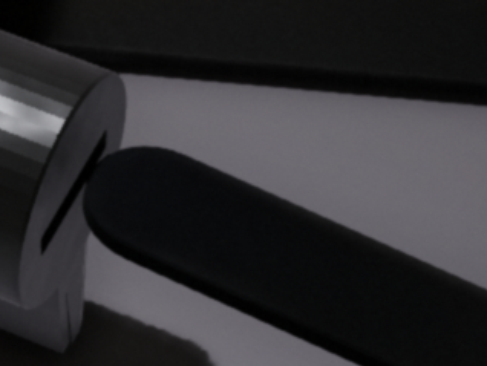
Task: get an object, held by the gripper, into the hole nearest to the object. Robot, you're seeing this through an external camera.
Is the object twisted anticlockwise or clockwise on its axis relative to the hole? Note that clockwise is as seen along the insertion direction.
clockwise
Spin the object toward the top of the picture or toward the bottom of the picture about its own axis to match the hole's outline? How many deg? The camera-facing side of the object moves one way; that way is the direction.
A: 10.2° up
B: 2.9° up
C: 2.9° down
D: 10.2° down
D
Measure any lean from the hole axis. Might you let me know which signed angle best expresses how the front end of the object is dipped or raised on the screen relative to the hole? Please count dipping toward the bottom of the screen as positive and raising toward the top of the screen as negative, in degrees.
-3.3°
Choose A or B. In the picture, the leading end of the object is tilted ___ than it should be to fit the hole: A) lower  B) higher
B
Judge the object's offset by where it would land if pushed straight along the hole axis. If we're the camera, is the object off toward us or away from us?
toward us
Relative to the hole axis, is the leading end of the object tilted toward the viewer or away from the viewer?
toward
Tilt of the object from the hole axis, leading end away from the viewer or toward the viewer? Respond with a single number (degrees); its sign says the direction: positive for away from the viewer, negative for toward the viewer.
-6.6
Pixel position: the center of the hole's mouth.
(74, 192)
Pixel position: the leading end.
(89, 176)
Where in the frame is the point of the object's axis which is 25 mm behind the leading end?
(241, 245)
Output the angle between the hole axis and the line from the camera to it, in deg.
75.0
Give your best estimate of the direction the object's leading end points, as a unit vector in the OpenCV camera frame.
[-0.90, -0.41, 0.17]
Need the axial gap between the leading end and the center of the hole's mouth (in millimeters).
4
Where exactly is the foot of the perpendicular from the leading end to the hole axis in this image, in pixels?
(95, 200)
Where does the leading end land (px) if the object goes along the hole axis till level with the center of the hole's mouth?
(68, 168)
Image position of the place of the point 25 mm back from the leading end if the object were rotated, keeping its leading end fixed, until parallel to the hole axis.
(243, 235)
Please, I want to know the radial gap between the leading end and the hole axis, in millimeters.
9
